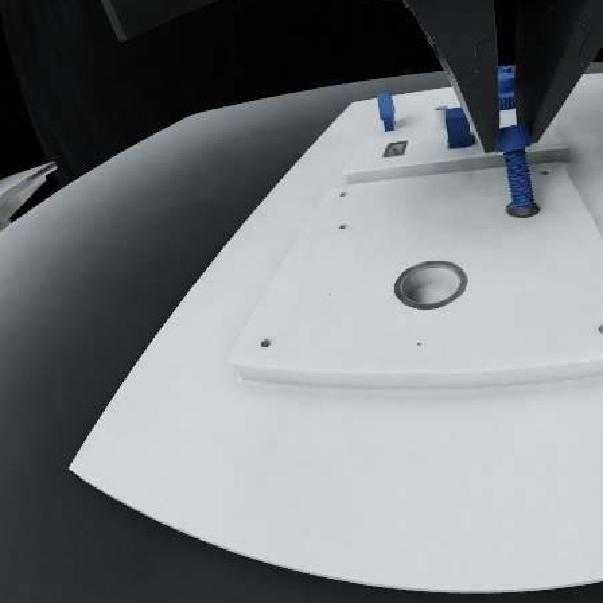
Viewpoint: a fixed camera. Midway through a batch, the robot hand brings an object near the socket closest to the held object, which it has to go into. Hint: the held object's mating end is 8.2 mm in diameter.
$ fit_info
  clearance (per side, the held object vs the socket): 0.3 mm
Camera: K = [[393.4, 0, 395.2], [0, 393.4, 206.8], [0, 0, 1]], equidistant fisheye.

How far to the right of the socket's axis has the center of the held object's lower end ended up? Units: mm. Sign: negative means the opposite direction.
0.5

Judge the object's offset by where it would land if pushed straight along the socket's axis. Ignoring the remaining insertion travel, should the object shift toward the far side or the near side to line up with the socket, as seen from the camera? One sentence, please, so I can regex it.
It should shift toward the far side.

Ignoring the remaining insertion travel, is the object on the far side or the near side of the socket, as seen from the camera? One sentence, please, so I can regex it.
It is on the near side.

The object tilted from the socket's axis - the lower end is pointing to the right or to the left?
Right

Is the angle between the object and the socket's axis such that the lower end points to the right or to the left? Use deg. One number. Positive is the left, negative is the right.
-7

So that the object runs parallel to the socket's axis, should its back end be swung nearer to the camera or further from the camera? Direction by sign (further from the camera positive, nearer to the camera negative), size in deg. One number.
-17

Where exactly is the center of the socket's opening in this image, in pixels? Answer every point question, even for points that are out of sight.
(522, 209)

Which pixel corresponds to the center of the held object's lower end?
(523, 206)

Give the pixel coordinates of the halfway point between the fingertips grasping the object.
(504, 144)

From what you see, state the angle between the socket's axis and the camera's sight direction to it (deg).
60

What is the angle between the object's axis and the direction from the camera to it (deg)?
77

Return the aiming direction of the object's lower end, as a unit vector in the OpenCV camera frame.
[0.23, 0.96, 0.16]

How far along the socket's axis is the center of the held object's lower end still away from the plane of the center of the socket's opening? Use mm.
3.8 mm

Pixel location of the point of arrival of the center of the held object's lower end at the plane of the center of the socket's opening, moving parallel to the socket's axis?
(524, 215)

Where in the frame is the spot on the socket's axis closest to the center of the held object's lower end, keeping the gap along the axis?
(522, 199)
